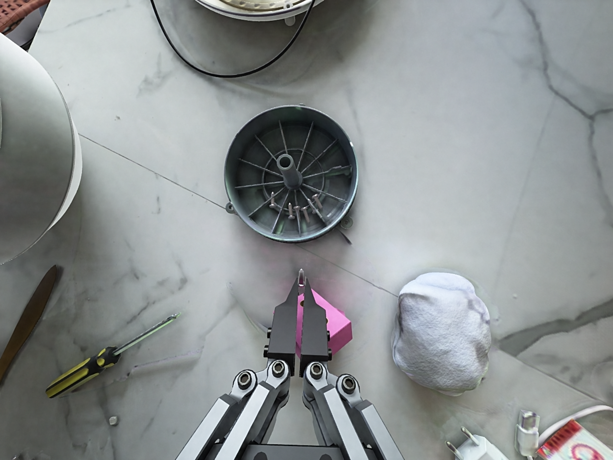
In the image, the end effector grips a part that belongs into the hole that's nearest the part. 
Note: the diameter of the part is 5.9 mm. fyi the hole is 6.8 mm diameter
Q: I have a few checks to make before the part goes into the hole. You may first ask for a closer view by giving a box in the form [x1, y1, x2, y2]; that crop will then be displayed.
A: [250, 250, 350, 350]
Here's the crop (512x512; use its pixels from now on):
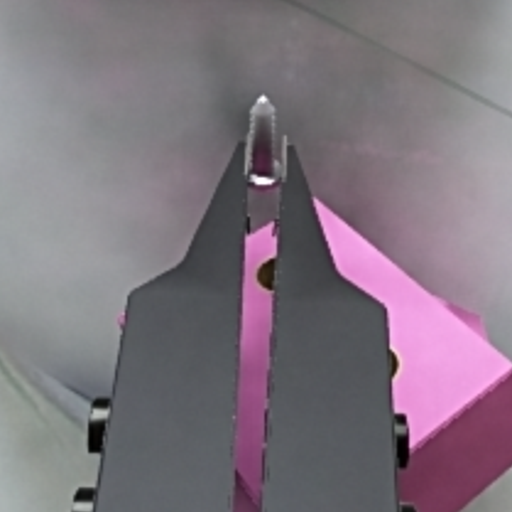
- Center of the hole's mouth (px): (279, 273)
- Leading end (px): (263, 182)
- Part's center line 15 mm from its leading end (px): (262, 98)
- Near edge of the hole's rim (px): (282, 290)
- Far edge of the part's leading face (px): (260, 168)
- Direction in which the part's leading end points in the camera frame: [-0.01, 0.90, 0.44]
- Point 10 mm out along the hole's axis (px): (268, 220)
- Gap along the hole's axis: 14 mm
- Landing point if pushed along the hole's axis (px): (277, 256)
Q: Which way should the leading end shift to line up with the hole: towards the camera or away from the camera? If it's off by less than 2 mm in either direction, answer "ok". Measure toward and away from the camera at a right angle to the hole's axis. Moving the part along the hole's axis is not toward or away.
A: Towards
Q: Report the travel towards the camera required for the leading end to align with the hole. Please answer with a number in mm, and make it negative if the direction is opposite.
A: +3
